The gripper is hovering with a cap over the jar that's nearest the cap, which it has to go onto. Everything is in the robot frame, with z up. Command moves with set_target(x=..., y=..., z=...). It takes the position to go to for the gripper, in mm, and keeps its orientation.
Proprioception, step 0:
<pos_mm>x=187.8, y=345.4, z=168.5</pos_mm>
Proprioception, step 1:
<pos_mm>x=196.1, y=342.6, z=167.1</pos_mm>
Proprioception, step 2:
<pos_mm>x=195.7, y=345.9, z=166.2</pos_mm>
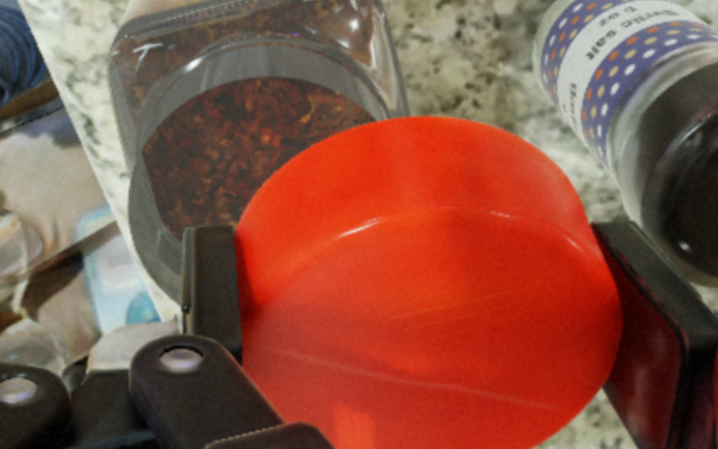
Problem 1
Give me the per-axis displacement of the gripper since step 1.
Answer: x=-0.4, y=3.3, z=-0.9
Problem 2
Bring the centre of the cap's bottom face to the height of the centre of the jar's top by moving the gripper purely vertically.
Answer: set_target(x=195.7, y=345.9, z=143.7)
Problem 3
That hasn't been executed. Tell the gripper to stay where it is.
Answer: set_target(x=195.7, y=345.9, z=166.2)
